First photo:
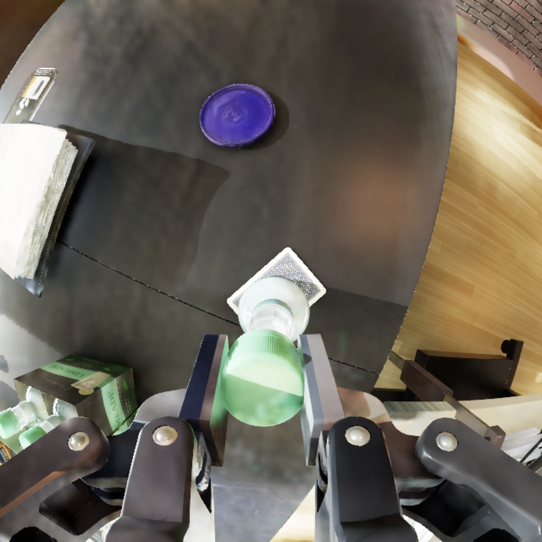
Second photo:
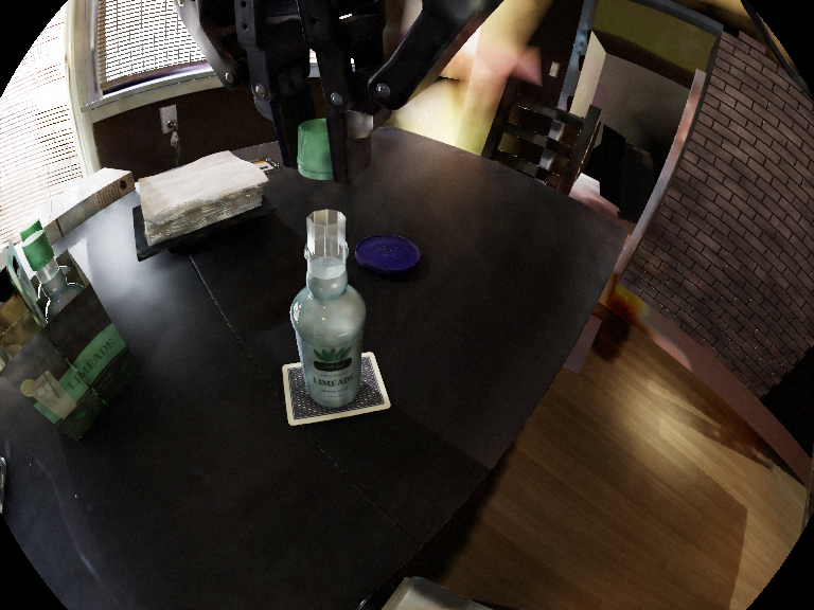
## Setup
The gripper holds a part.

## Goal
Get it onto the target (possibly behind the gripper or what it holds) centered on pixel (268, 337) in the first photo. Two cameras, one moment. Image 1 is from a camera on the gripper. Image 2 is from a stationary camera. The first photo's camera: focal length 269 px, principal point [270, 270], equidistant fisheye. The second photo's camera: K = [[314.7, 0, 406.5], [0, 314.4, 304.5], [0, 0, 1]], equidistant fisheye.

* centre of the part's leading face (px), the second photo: [324, 168]
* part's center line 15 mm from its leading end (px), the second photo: [325, 140]
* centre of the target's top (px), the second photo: [326, 217]
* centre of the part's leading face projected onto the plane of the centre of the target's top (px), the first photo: [267, 340]
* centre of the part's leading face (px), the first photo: [263, 361]
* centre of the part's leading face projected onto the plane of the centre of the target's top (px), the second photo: [323, 218]
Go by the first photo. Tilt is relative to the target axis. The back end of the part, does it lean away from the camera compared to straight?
Yes
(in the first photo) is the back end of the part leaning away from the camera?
yes
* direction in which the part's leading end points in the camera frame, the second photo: [-0.16, 0.66, 0.74]
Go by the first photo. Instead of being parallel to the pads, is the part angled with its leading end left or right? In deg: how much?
0.1° left
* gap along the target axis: 0.0275 m
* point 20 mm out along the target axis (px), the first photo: [266, 351]
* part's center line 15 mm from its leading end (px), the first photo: [263, 381]
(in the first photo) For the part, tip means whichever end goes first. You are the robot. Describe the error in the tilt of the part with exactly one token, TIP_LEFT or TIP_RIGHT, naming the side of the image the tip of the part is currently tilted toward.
TIP_LEFT
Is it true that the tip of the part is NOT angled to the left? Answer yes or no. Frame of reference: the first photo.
no
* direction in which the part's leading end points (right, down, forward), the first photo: [-0.02, -0.10, 1.00]
